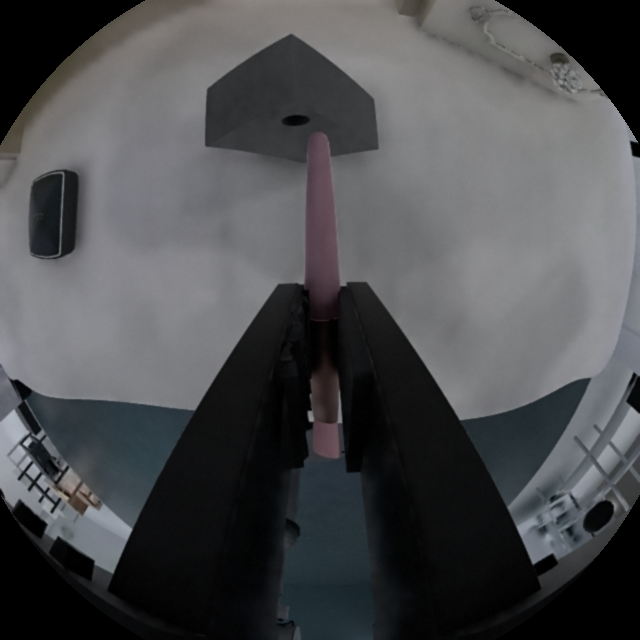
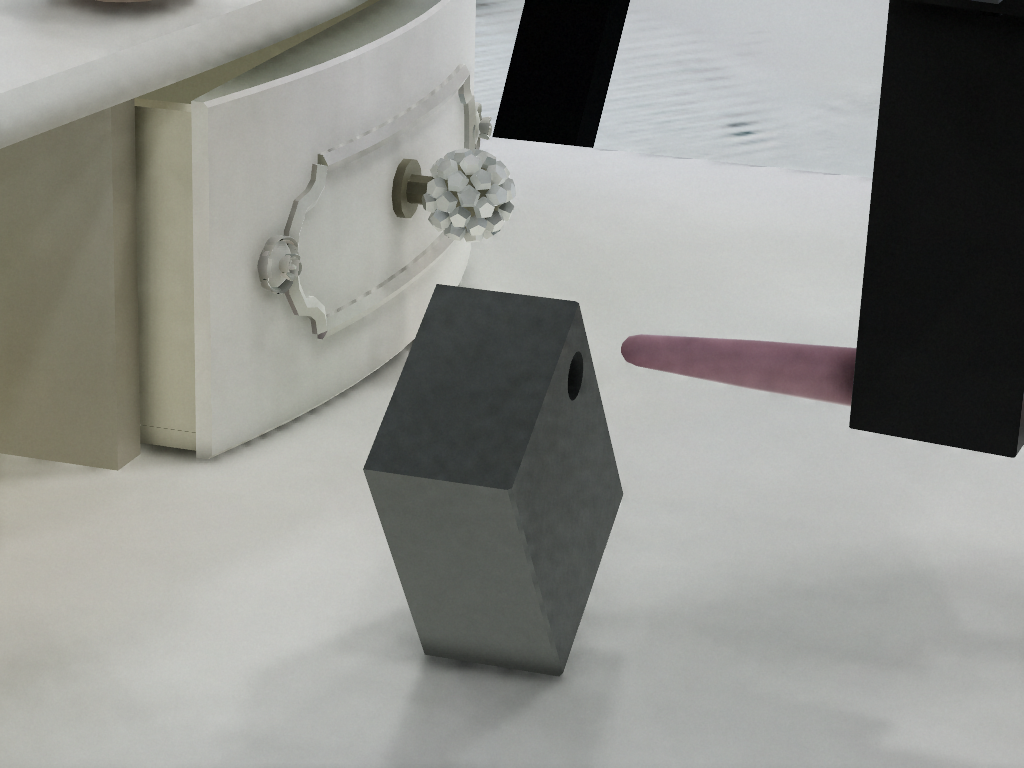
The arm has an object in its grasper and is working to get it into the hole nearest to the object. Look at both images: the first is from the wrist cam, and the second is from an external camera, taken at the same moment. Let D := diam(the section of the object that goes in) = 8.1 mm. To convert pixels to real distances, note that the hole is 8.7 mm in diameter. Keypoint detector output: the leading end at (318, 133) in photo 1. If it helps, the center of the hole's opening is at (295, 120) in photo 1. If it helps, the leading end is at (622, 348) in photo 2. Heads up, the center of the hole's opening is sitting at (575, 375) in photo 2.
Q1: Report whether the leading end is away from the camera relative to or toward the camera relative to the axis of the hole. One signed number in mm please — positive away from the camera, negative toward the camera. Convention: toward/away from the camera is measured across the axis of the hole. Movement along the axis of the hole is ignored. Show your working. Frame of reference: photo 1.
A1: Photo 1: leading end at (318, 133), hole at (295, 120)
Photo 2: leading end at (622, 348), hole at (575, 375)
Let g be the gap along the axis, d the offset away from photo 1's camera, and s the offset to the right in photo 1
s ≈ 6.3 mm
In photo 1 it looks 4.1 mm out along the axis: 0.91 g + 0.41 d - 0.02 s = 4.1
In photo 2 it looks -6.0 mm across the axis (down is positive): 0.96 d - 0.29 s = -6.0
Solving: g = 6.6 mm, d = -4.3 mm
Answer: -4.3
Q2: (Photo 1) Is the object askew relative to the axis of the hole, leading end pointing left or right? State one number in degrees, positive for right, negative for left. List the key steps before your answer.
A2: Leading end at (318, 133)
50 mm back along its center line: (322, 301)
If it were straight, that would be at (326, 300)
The difference has a component of 3.8 px left
At about 3.35 px/mm, that's 3.8 / 3.35 = 1.1 mm
Its tail end leans asin(1.1 / 50) = 1° that way, so its leading end points right
Answer: +1
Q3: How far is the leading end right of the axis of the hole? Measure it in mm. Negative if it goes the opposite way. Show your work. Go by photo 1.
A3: Leading end at (318, 133), hole at (295, 120)
Gap along the axis ≈ 6.6 mm
Pushed straight in, it lands at (317, 113)
Its miss has a component of 21.7 px right
Scale that way ≈ 3.44 px/mm
Offset = 21.7 / 3.44 = 6.3 mm
Answer: +6.3
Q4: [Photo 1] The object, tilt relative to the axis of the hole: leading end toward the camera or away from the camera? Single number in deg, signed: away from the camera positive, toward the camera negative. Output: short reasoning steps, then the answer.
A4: If it were straight, the object would be seen about 69° from end-on
It's seen about 68° from end-on
Its tail end leans 69 - 68 = 1° toward the camera, so its leading end points away from the camera
Answer: +1
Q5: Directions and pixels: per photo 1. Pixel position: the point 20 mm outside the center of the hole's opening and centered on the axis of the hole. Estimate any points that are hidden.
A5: (298, 180)
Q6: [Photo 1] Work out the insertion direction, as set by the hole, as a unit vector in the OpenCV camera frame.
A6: [-0.05, -0.93, -0.36]
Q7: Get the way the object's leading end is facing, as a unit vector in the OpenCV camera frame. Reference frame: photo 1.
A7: [-0.03, -0.93, -0.35]
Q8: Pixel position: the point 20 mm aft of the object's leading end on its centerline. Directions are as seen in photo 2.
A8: (731, 361)
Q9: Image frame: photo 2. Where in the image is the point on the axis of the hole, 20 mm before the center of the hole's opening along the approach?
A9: (684, 390)
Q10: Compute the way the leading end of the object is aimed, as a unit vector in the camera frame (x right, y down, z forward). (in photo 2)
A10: [-0.94, -0.12, 0.33]
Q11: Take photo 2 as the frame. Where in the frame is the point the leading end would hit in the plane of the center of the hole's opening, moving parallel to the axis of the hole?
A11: (587, 343)
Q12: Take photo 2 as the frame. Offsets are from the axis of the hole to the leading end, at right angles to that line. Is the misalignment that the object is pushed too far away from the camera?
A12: Yes
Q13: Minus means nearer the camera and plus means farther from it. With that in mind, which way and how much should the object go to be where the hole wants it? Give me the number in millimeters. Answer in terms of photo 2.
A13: -4.8 mm
